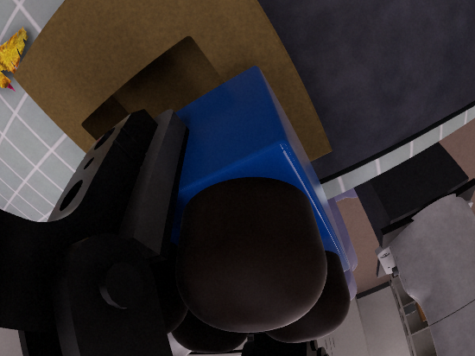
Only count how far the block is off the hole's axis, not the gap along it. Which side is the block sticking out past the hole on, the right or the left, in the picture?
right
